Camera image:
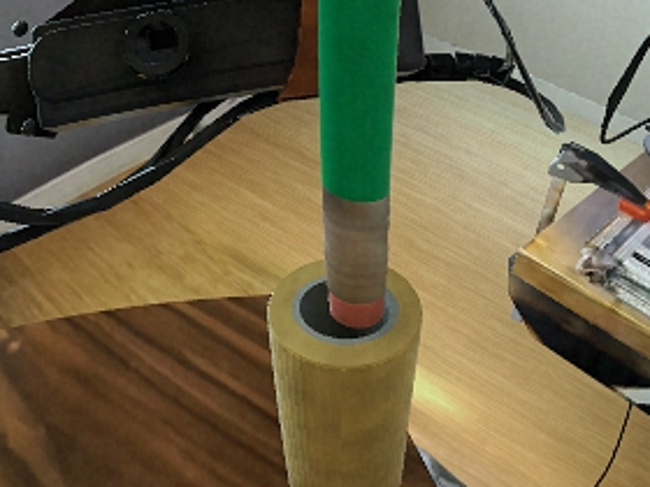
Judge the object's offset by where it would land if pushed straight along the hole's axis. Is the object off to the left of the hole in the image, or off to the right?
It's off to the right.
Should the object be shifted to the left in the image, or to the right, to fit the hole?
It should be shifted to the left.
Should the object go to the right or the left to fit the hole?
It should go to the left.
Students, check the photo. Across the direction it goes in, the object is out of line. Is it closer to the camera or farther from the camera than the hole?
Closer
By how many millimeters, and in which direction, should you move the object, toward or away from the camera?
3 mm away from the camera
